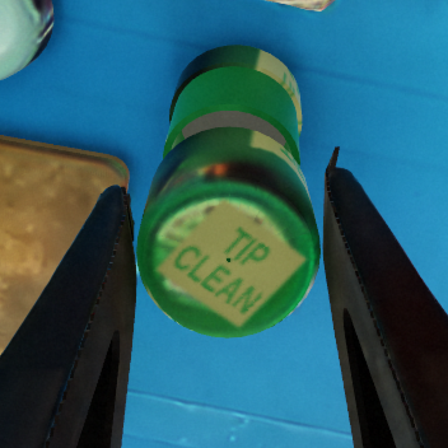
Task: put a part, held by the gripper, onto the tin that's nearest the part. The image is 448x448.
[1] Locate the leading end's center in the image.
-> (228, 203)
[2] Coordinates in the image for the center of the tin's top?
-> (231, 163)
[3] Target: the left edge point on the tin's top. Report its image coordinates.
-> (162, 156)
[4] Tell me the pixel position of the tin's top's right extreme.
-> (300, 170)
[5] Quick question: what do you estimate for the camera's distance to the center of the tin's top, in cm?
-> 12.0 cm
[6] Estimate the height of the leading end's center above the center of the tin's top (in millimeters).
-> 4.8 mm
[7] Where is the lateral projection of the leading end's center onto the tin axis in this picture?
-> (229, 180)
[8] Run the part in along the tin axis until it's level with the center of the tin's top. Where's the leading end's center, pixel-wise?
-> (230, 185)
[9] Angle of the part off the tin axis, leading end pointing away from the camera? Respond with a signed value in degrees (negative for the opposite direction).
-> 13
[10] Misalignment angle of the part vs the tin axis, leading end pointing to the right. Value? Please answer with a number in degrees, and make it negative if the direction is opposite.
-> -3
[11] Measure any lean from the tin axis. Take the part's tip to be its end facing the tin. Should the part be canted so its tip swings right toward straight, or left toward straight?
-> Right
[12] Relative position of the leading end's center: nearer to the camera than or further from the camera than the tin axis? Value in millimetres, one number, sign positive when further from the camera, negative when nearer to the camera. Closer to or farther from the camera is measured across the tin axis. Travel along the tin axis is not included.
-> 5.2
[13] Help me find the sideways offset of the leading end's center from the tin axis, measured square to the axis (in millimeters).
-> 5.2 mm
